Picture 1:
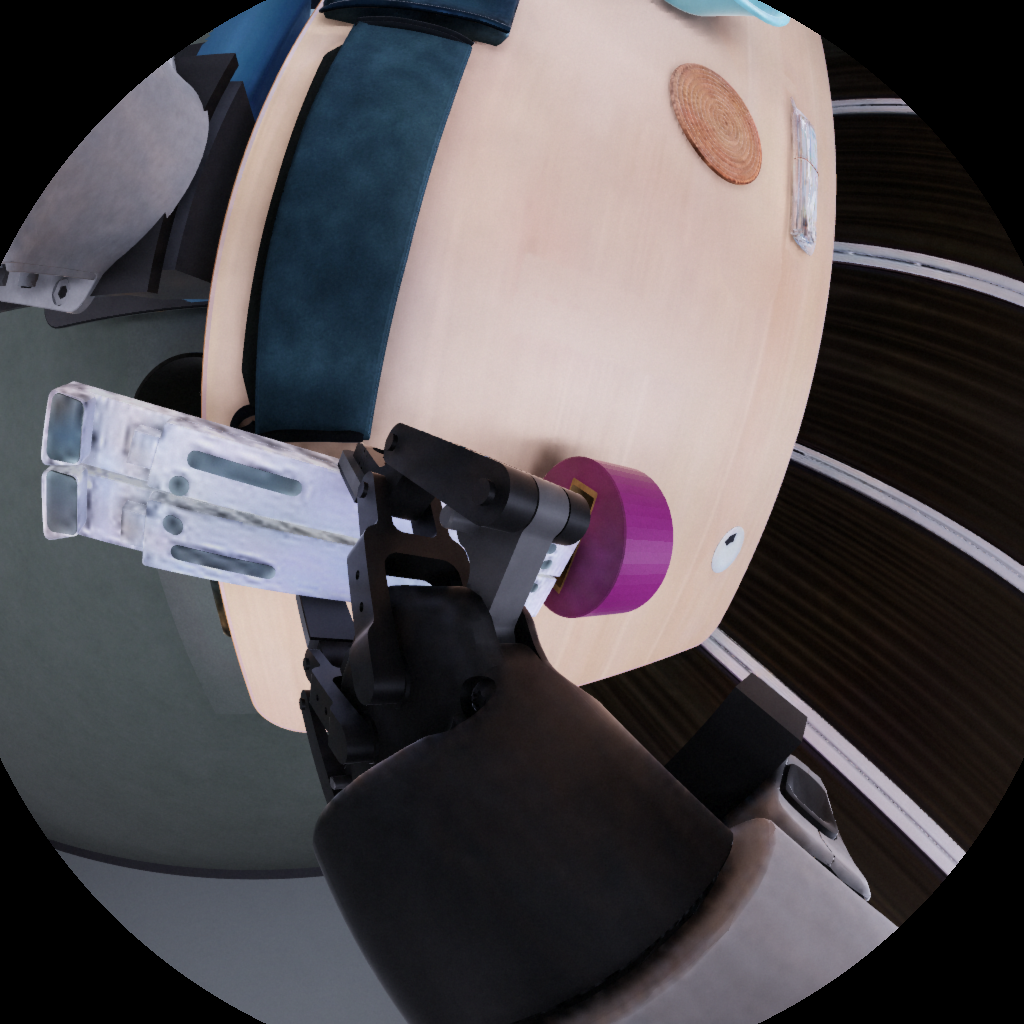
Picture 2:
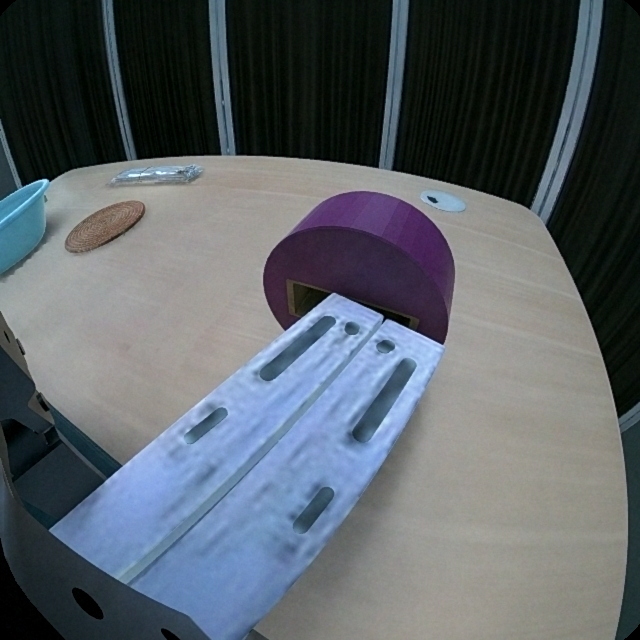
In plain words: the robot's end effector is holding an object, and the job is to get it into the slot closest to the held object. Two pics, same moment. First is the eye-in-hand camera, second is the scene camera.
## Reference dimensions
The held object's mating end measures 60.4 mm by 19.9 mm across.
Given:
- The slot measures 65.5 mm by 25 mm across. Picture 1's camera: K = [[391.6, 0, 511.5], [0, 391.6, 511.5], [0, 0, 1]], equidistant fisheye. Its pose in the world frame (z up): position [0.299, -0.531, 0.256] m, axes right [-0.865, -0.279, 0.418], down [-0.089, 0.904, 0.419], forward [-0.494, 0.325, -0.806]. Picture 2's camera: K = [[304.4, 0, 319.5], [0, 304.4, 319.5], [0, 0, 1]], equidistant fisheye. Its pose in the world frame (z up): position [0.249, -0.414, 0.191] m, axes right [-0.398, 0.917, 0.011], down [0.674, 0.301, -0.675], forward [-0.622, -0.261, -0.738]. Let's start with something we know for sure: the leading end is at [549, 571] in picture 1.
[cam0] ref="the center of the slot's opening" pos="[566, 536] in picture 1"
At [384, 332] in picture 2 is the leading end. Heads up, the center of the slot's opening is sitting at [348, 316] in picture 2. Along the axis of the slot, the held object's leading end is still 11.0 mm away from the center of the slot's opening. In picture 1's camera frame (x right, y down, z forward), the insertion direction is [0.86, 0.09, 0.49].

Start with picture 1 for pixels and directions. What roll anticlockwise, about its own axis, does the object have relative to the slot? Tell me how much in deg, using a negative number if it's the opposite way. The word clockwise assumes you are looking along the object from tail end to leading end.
-0.7
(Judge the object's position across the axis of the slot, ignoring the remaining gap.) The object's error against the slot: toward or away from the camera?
Away
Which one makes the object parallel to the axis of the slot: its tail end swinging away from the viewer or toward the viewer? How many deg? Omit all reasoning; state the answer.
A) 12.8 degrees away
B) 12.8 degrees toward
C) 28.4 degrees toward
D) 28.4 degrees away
A
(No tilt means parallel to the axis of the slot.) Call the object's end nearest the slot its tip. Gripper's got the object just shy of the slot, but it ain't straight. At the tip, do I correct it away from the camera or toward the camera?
Toward
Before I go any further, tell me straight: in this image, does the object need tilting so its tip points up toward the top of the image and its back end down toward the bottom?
Yes
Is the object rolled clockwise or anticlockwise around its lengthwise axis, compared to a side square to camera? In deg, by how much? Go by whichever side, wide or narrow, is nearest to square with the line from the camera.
26.7 degrees clockwise
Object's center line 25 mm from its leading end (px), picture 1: [521, 567]
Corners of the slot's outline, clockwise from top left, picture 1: [572, 483], [594, 498], [560, 588], [542, 568]
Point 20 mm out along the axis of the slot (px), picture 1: [541, 534]
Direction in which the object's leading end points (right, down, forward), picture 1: [0.72, 0.21, 0.66]
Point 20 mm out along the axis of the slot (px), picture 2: [334, 342]
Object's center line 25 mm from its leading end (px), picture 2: [358, 363]
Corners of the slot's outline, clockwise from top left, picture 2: [292, 282], [411, 318], [401, 349], [295, 314]
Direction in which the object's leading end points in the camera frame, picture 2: [0.57, -0.50, 0.65]
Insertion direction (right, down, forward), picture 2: [0.40, -0.67, 0.62]
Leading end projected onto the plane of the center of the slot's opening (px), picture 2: [389, 317]
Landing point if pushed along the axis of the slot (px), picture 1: [562, 571]
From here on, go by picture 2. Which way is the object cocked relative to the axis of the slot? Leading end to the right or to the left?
Right
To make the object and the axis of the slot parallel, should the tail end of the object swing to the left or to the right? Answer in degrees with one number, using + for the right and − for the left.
13.0
